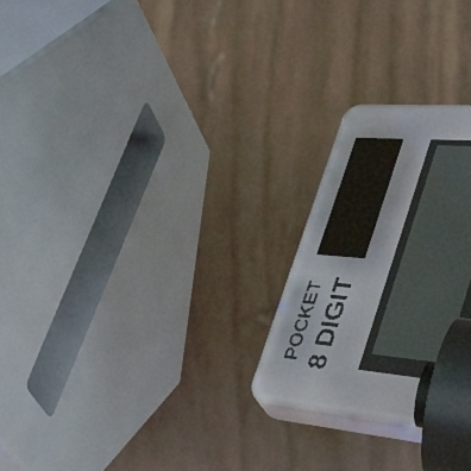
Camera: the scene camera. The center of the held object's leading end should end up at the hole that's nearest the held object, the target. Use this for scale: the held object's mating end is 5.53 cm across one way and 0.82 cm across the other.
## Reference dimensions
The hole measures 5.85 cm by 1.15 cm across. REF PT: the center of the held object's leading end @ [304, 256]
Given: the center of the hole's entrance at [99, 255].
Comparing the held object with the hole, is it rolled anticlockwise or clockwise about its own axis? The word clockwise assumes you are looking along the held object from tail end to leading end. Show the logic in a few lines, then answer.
Across its leading end, its midline runs from [253, 406] to [351, 117]
Matched to the hole, that would run from [250, 401] to [354, 122]
So it's rolled about 3° anticlockwise
So: Anticlockwise
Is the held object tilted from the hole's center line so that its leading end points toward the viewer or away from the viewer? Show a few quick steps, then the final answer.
Leading end at [304, 256]
20 mm back along its center line: [429, 265]
If it were straight, that would be at [432, 269]
The difference has a component of 2.4 px toward the viewer
At about 1.9 px/mm, that's 2.4 / 1.9 = 1.3 mm
Its tail end leans asin(1.3 / 20) = 4° that way, so its leading end points away from the viewer
So: Away
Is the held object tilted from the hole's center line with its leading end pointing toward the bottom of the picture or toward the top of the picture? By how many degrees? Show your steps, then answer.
Leading end at [304, 256]
20 mm back along its center line: [429, 265]
If it were straight, that would be at [432, 269]
The difference has a component of 3.1 px toward the top of the picture
At about 6.57 px/mm, that's 3.1 / 6.57 = 0.5 mm
Its tail end leans asin(0.5 / 20) = 1° that way, so its leading end points toward the bottom of the picture
So: Down, 1 degree
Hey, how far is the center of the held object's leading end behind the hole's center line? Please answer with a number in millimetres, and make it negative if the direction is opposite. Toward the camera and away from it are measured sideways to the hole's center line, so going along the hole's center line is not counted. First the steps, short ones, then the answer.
Leading end at [304, 256], hole at [99, 255]
Gap along the axis ≈ 32.4 mm
Pushed straight in, it lands at [124, 238]
Its miss has a component of 22.5 px away from the viewer
Scale that way ≈ 2.72 px/mm
Offset = 22.5 / 2.72 = 8.3 mm
So: +8.3
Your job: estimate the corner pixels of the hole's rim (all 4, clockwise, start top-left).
[146, 98], [166, 138], [51, 419], [24, 386]
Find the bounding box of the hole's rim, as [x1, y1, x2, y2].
[24, 98, 166, 419]
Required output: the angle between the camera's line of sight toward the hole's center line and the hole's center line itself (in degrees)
62 degrees
